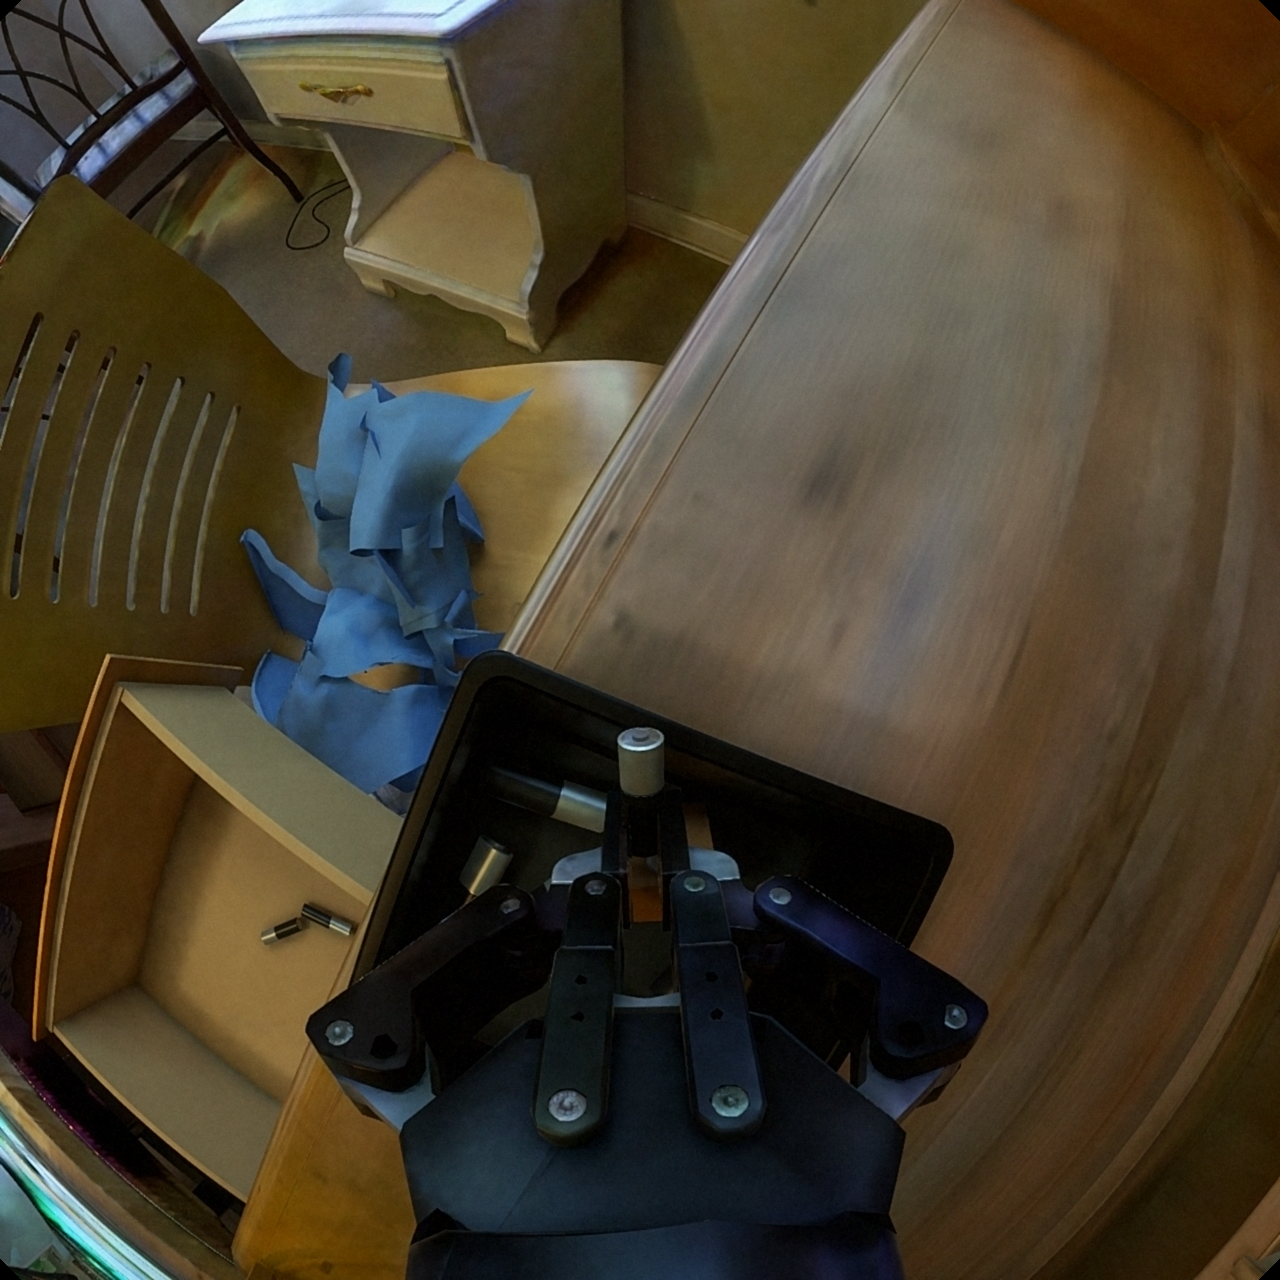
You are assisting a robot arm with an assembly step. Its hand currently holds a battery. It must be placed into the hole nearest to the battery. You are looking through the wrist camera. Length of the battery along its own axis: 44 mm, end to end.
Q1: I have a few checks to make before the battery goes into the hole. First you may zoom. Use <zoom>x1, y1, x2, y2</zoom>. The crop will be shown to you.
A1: <zoom>560, 750, 760, 950</zoom>
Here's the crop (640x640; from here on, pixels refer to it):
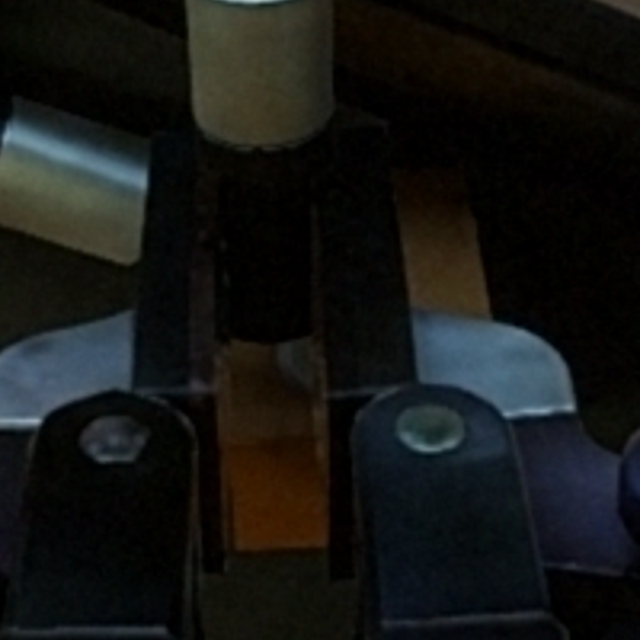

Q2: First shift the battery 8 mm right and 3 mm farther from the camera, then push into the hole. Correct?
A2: Yes. It's already straight, so go ahead.

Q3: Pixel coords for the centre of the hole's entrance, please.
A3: (358, 352)

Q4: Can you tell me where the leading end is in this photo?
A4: (271, 311)

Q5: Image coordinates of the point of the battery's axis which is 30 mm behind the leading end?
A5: (262, 77)

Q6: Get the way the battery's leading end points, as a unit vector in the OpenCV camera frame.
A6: [0.03, 0.87, 0.49]

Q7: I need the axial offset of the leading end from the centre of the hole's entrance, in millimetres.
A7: 10 mm

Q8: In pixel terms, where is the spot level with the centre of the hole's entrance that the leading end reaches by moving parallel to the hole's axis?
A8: (274, 376)
